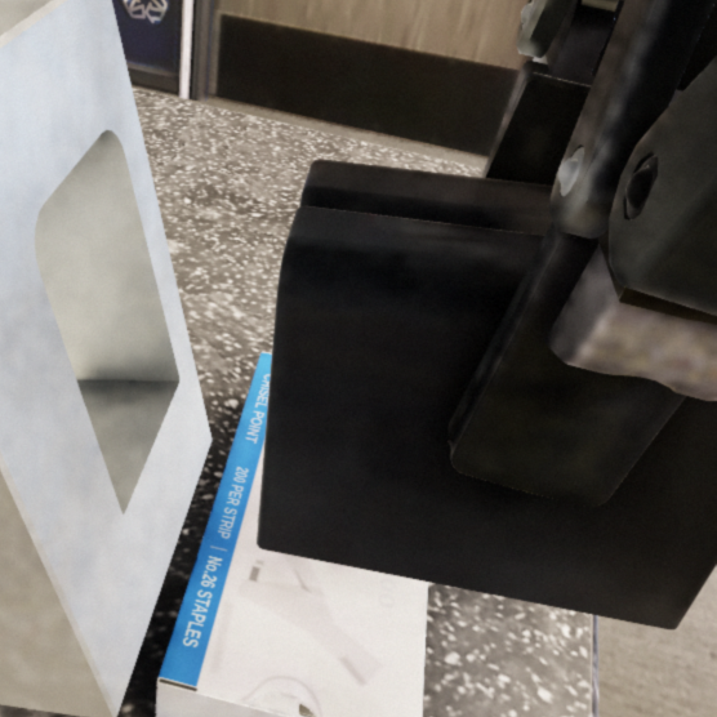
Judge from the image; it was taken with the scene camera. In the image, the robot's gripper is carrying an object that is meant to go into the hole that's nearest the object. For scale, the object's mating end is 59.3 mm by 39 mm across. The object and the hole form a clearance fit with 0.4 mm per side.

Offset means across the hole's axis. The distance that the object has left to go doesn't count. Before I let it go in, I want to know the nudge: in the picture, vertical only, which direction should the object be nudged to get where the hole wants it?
Up
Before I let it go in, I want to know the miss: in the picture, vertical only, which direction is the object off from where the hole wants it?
Down
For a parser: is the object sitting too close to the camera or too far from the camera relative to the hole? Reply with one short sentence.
It is too far from the camera.
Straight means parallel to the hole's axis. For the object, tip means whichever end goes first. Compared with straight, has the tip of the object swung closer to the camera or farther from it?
closer
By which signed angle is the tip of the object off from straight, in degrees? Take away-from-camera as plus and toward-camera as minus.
-6°
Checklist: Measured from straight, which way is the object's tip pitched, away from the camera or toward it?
The tip is pitched 6° toward the camera.
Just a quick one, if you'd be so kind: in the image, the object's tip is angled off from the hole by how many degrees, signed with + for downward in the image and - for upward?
-8°
